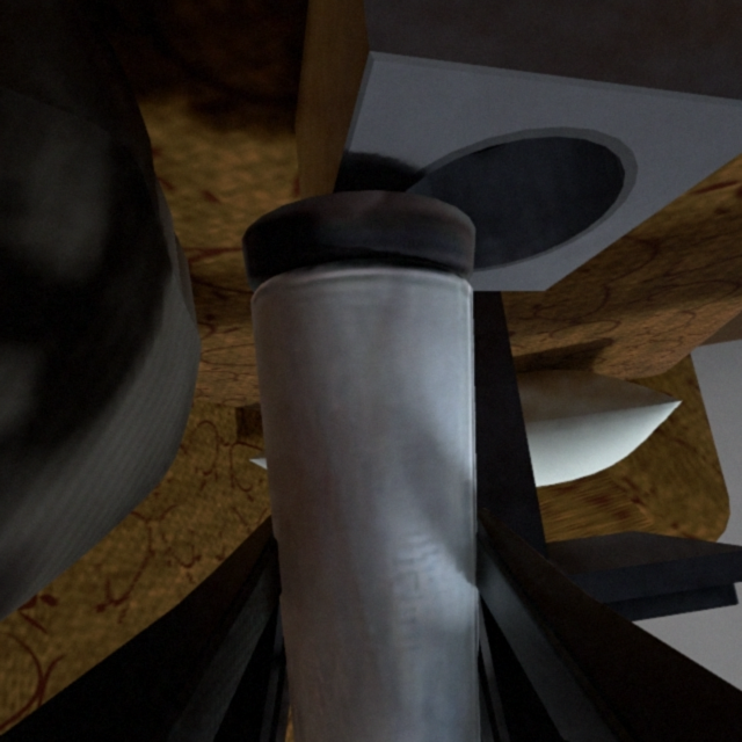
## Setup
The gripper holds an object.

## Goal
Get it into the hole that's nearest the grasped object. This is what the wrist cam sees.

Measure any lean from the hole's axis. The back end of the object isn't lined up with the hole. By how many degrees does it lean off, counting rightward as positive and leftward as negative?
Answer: -3.2°
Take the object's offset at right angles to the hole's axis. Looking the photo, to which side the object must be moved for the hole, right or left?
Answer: Right
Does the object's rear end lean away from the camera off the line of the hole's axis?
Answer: yes
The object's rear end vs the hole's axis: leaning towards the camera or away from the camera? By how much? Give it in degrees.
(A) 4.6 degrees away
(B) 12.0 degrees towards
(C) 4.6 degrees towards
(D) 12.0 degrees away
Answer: A
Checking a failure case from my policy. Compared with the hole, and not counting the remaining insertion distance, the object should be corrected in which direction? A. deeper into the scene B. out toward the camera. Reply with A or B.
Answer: A
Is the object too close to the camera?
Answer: Yes.
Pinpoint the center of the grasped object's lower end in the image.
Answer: (359, 249)
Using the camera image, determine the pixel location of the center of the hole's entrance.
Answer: (497, 218)
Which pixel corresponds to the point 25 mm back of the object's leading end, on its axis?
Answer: (367, 369)
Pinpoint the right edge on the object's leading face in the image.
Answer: (475, 233)
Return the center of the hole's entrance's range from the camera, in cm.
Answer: 10.9 cm
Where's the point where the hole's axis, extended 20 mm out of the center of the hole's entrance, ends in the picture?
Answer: (514, 306)
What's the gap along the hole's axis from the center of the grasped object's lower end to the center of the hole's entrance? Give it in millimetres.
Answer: 5 mm
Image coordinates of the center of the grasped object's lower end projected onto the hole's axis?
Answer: (501, 240)
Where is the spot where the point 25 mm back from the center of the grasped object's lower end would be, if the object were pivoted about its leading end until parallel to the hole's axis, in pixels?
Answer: (372, 366)
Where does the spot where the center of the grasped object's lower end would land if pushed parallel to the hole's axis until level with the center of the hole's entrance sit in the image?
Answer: (357, 227)
